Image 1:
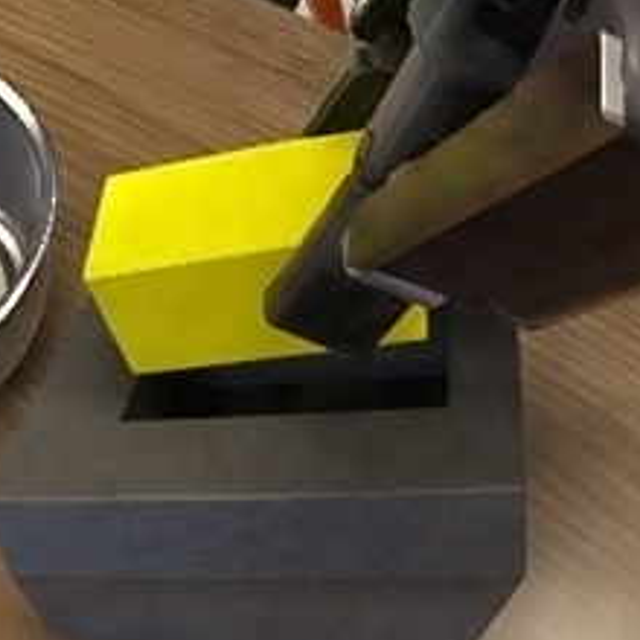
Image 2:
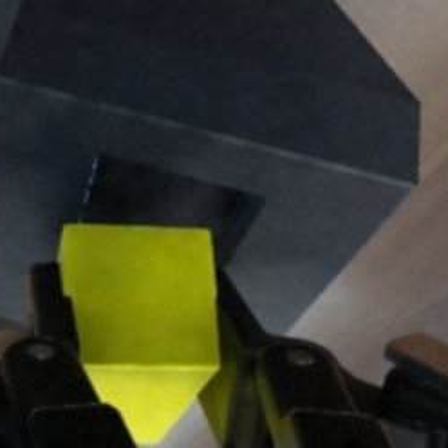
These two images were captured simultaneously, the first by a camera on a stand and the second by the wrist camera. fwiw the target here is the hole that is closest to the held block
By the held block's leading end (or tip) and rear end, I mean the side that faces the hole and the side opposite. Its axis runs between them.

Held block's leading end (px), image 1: (281, 305)
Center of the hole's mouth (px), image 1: (290, 362)
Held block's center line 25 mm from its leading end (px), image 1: (247, 214)
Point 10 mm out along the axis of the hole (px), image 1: (282, 320)
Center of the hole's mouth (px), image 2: (148, 255)
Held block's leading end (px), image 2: (114, 286)
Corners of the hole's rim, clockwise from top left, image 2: (98, 152), (268, 197), (185, 331), (59, 297)
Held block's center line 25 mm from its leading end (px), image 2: (119, 392)
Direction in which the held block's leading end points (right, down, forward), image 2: [0.00, -0.90, 0.43]
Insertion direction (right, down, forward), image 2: [0.25, -0.84, 0.48]
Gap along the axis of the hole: 9.9 mm
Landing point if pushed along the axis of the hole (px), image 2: (123, 250)
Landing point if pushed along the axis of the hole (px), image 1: (290, 345)

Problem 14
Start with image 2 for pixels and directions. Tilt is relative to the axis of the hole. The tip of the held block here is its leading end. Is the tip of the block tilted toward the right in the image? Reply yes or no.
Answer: no

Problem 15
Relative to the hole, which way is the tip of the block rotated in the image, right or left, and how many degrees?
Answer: Left, 14 degrees

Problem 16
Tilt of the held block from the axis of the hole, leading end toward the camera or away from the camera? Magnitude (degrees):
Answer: Toward, 4°

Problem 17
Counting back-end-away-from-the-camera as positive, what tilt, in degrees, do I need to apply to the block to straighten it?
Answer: -4 degrees

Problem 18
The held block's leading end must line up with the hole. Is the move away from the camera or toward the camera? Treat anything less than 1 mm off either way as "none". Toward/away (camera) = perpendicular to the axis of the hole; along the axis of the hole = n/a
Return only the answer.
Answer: none

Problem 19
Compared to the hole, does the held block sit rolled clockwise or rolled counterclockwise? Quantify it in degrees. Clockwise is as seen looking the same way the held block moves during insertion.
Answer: Counterclockwise, 1°

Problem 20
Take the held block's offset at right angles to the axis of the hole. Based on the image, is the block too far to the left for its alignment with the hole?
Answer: Yes

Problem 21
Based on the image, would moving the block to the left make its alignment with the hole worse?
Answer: Yes

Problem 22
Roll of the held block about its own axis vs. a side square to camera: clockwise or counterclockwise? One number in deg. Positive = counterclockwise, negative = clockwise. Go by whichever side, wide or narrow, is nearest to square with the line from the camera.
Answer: -10

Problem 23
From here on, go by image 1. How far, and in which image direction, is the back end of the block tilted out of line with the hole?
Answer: 6° to the left
